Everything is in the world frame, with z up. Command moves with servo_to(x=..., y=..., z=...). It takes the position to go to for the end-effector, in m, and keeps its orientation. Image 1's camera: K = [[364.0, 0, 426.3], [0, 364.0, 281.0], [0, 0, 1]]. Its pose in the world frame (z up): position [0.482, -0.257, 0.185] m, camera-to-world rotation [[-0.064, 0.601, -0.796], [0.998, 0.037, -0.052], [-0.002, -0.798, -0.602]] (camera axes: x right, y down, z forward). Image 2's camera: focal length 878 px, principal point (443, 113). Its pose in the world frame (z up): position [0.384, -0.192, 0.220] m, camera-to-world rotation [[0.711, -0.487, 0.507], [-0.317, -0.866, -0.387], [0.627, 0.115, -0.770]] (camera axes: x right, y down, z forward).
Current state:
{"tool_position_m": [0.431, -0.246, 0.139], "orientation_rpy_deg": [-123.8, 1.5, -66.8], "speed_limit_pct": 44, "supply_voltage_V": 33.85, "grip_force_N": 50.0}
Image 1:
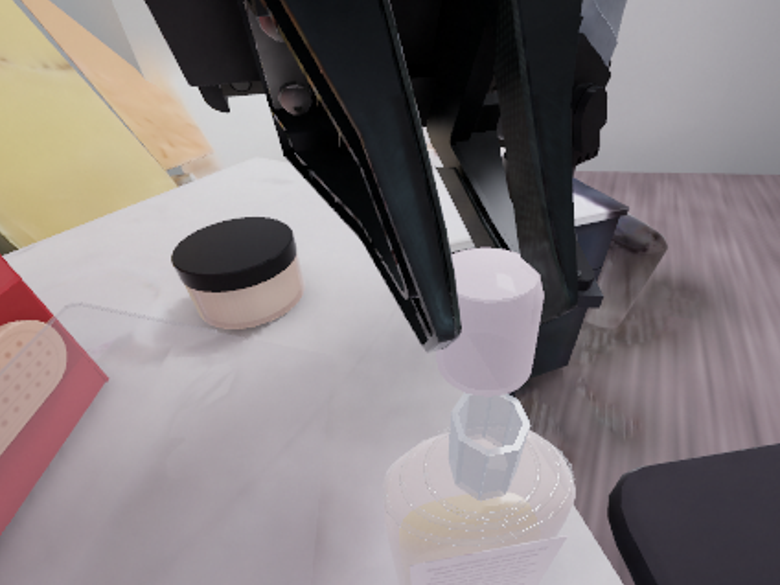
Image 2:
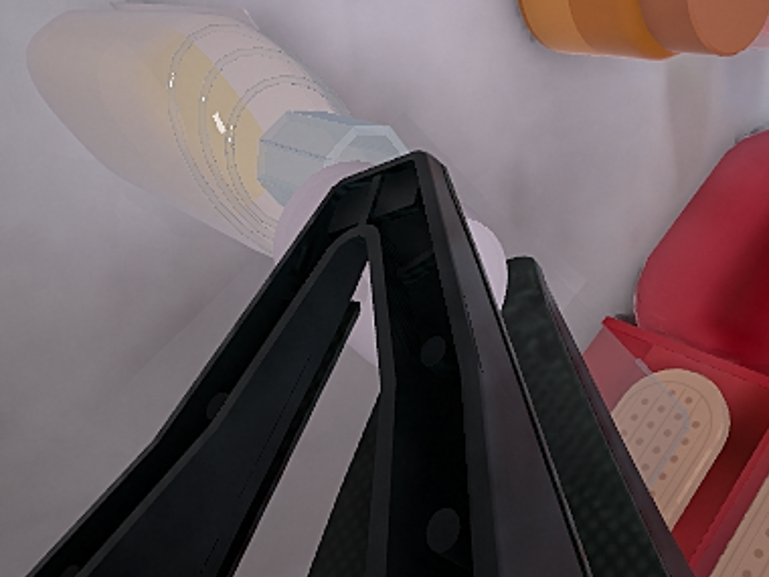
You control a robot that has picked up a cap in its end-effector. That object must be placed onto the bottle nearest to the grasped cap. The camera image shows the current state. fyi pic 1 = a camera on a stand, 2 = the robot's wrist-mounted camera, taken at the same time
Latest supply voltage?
33.85 V
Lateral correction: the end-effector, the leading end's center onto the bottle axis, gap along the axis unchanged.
servo_to(x=0.441, y=-0.245, z=0.139)
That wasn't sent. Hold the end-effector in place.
servo_to(x=0.431, y=-0.246, z=0.139)
